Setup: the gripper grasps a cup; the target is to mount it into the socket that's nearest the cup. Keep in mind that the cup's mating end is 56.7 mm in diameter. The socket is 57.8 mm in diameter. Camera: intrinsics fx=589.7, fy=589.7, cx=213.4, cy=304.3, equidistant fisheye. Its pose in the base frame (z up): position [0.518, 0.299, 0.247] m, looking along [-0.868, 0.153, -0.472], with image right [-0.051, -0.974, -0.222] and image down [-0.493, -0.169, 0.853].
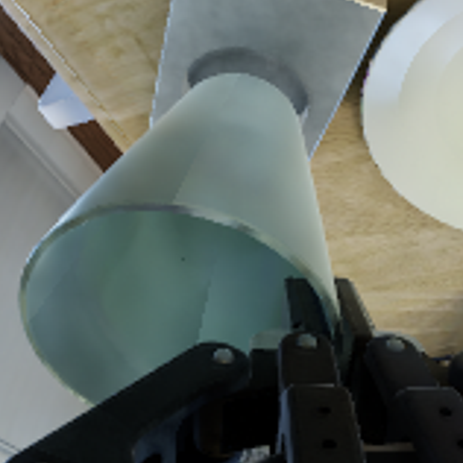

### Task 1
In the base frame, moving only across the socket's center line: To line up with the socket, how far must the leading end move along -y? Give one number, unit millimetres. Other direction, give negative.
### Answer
-1
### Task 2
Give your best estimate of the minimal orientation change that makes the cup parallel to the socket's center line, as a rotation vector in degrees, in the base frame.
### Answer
[-4, -18, 0]
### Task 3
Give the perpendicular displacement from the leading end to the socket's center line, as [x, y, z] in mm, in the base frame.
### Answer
[1.4, 0.8, 0.0]
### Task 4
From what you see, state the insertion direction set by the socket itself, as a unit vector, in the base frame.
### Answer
[0.00, 0.00, -1.00]
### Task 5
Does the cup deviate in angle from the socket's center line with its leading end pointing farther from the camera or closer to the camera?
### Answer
Farther
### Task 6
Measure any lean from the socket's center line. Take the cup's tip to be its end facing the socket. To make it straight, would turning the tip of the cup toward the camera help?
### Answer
Yes
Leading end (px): (237, 131)
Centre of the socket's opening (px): (244, 99)
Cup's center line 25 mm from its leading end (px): (229, 158)
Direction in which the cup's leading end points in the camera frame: [0.16, -0.67, 0.73]
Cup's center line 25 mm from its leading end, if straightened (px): (224, 173)
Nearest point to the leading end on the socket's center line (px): (235, 128)
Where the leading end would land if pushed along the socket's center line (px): (246, 101)
